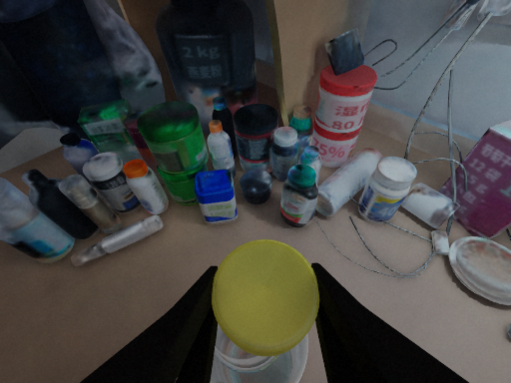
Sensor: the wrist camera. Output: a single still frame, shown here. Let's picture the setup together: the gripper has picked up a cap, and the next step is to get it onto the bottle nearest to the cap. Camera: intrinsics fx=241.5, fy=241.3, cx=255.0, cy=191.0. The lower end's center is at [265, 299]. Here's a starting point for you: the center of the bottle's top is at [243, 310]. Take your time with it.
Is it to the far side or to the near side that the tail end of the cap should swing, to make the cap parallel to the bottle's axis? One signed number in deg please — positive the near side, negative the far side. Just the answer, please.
-3

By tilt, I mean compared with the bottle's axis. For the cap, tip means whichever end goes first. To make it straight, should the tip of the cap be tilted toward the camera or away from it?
The tip should be tilted 3° toward the camera.
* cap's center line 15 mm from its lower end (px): [264, 289]
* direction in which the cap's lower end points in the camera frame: [0.04, 0.61, 0.79]
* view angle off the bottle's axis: 15 deg
